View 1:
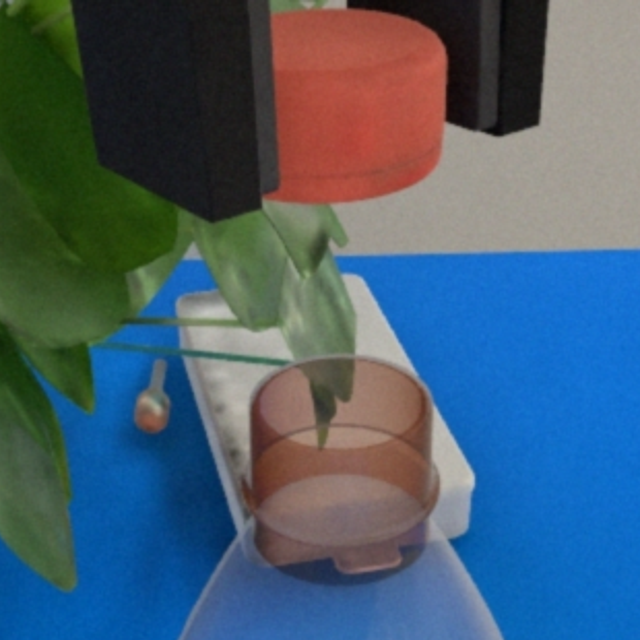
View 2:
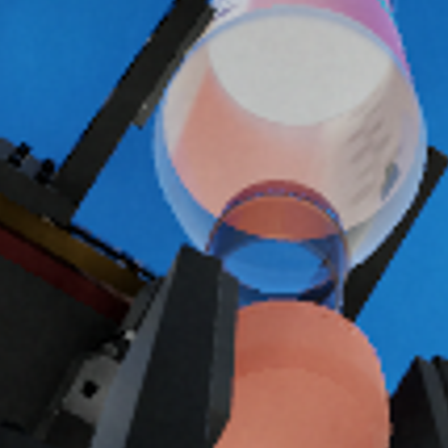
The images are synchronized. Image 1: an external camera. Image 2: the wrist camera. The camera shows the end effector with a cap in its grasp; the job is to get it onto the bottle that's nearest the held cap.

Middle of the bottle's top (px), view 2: [274, 294]
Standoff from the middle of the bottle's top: 33.1 mm
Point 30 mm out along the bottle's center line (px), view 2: [264, 393]

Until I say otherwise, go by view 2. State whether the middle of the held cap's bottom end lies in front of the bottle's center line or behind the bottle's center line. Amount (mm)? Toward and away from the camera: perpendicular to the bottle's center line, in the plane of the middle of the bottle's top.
4.9 mm in front
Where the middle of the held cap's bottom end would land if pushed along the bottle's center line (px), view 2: [292, 273]
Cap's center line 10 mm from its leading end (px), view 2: [285, 420]

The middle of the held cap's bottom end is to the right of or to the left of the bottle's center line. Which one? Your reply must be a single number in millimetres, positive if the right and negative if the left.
+3.1

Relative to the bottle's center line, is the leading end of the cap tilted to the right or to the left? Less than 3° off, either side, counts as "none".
none
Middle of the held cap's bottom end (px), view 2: [285, 381]
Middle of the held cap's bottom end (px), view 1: [322, 158]
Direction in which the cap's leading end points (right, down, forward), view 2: [0.05, -0.39, 0.92]
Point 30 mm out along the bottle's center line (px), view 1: [342, 199]
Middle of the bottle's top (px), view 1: [340, 401]
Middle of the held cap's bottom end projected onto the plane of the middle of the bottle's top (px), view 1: [322, 380]
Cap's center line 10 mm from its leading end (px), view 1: [321, 79]

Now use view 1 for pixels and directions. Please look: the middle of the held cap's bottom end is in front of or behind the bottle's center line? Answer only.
Behind

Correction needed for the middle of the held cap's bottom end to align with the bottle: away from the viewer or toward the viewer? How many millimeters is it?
5.2 mm toward
